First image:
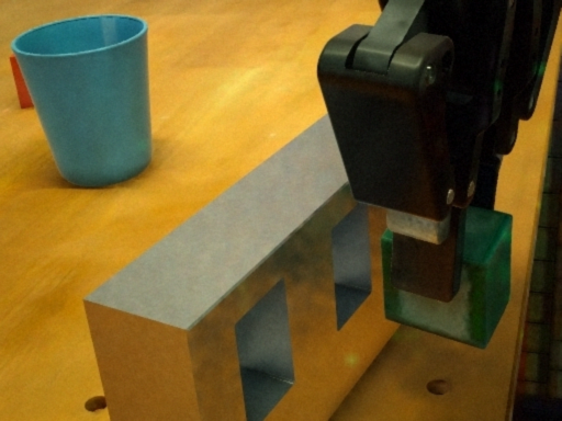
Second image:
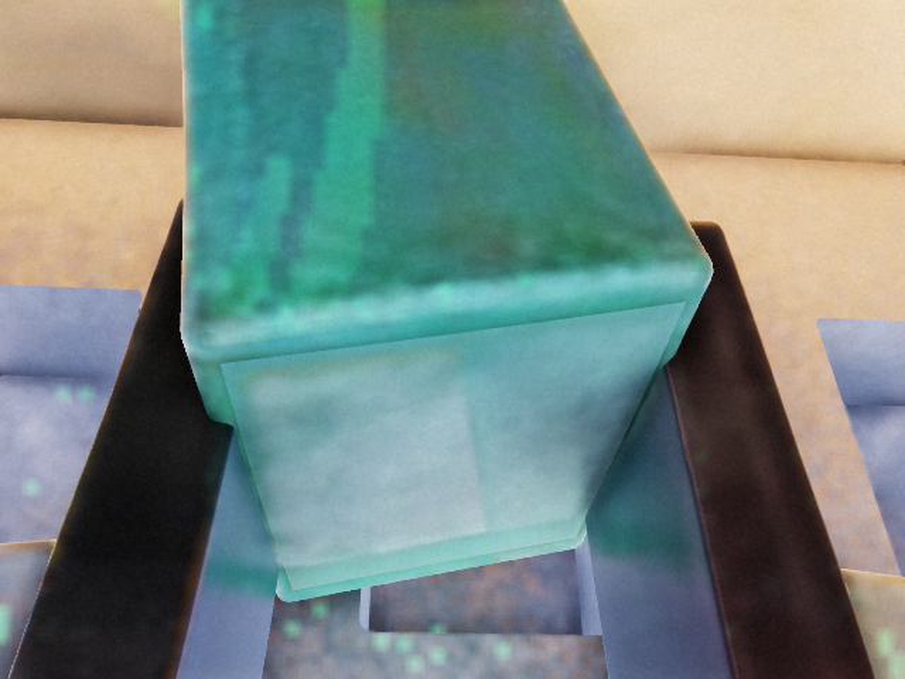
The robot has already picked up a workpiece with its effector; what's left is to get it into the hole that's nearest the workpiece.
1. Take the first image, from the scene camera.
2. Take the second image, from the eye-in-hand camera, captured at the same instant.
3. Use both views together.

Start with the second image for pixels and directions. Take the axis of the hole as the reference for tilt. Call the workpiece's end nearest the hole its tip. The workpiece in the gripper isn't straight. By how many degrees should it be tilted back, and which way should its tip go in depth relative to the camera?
3.9°, tip away from the camera
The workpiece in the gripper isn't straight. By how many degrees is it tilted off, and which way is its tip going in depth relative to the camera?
3.9°, tip toward the camera
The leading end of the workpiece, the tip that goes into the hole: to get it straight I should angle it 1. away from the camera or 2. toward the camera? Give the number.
1
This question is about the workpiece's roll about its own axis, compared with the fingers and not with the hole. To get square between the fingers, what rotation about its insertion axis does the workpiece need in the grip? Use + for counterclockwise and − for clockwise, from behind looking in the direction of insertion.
-12.1°
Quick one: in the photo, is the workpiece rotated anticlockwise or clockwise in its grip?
It's rotated anticlockwise in its grip.
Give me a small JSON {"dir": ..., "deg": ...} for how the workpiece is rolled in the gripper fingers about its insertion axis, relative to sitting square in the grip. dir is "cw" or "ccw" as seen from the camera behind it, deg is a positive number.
{"dir": "ccw", "deg": 12.1}
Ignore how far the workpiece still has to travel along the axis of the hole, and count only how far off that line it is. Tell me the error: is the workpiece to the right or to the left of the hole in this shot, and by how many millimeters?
To the left, 11.2 millimeters
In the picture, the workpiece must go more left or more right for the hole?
More right
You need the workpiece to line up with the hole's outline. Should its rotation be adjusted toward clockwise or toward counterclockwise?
It should be adjusted toward clockwise.
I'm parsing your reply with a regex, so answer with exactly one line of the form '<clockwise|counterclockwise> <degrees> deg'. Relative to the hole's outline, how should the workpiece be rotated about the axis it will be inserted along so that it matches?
clockwise 12.2 deg
